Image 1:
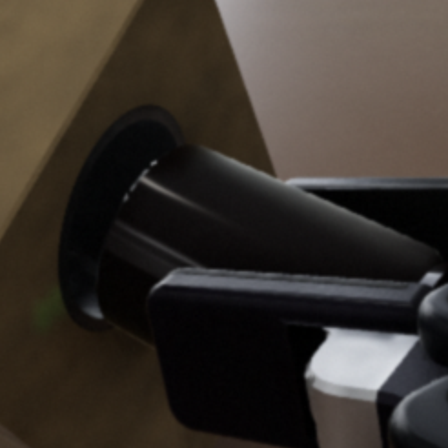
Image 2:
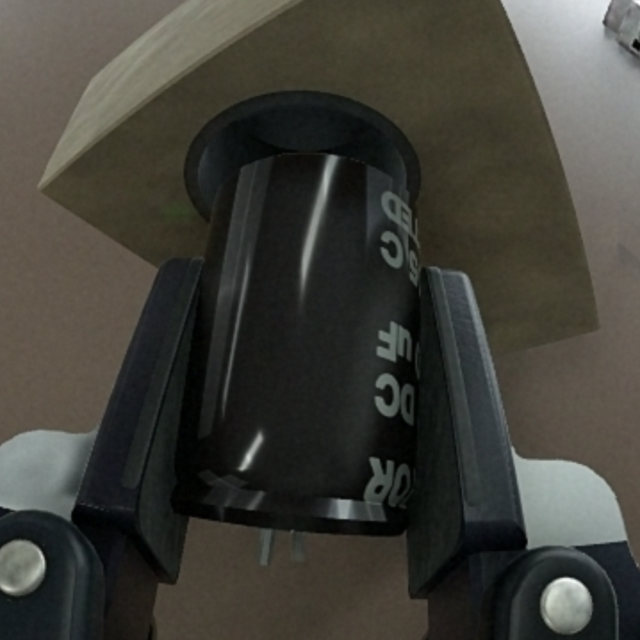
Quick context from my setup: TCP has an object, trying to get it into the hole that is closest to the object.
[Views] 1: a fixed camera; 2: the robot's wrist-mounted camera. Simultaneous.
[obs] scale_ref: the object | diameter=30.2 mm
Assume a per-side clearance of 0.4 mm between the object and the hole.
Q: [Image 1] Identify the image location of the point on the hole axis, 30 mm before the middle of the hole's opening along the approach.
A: x=313, y=278
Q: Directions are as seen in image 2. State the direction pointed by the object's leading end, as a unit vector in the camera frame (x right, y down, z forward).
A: [0.10, -0.93, 0.36]
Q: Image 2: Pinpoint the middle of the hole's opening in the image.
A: x=302, y=187
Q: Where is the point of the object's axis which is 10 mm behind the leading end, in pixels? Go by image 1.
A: x=209, y=261
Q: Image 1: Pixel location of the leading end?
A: x=154, y=234
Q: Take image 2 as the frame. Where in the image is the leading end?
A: x=316, y=214
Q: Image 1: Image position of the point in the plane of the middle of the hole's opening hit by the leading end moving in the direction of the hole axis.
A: x=136, y=228
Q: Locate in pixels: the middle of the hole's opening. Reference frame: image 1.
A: x=128, y=220
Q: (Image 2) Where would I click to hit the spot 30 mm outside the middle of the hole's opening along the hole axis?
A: x=294, y=375
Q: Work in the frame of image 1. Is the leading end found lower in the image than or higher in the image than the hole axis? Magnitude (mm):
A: Lower, 0.8 mm
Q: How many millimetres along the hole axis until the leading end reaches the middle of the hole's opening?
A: 3.3 mm
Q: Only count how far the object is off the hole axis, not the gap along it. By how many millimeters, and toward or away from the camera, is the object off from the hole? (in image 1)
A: 3.2 mm away from the camera.
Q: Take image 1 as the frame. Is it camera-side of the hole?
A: No.
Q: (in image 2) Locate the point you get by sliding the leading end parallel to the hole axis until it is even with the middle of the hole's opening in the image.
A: x=316, y=198
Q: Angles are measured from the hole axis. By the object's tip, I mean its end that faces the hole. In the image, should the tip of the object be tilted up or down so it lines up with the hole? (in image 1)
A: down
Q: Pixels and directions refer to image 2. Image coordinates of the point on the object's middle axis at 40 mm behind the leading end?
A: x=288, y=494
